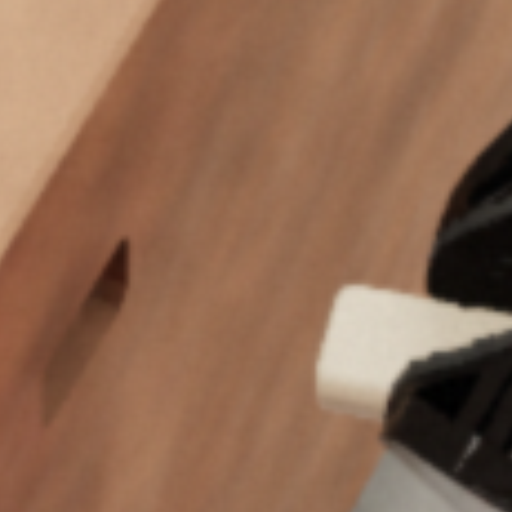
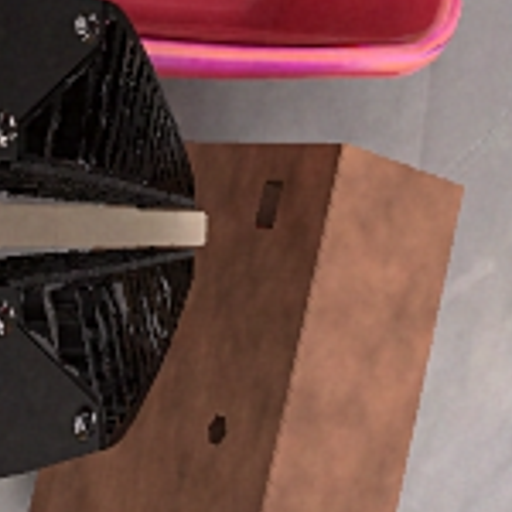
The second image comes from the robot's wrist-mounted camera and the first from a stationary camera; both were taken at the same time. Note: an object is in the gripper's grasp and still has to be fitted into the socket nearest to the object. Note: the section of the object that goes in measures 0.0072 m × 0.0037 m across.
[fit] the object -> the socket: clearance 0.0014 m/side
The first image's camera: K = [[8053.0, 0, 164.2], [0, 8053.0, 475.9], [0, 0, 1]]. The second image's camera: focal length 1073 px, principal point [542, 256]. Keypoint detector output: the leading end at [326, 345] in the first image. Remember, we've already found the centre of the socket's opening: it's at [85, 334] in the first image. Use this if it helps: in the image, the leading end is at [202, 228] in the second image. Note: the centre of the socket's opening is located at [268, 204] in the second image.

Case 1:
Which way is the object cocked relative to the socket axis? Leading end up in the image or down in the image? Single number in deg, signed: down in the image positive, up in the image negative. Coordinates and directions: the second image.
-12.0
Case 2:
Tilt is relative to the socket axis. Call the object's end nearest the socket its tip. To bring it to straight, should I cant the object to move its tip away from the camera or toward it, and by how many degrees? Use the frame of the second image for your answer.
Tip toward the camera, 3.1°
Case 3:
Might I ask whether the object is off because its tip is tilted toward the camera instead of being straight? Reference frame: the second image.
No
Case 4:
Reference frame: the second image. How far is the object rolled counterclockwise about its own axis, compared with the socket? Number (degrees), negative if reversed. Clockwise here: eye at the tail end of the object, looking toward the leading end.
1.1
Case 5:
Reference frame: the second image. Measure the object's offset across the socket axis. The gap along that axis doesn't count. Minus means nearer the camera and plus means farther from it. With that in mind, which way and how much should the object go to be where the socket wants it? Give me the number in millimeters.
-3.4 mm
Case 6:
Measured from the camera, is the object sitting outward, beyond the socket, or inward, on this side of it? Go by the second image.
Outward
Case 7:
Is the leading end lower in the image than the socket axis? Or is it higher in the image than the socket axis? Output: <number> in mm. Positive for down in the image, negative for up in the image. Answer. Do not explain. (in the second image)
7.9
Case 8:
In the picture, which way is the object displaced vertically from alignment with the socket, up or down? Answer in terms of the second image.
Down
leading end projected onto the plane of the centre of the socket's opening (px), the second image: [248, 240]
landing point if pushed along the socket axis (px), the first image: [148, 271]
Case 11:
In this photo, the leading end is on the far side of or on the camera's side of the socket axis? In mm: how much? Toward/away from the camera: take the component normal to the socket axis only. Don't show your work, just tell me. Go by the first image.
7.4 mm to the far side
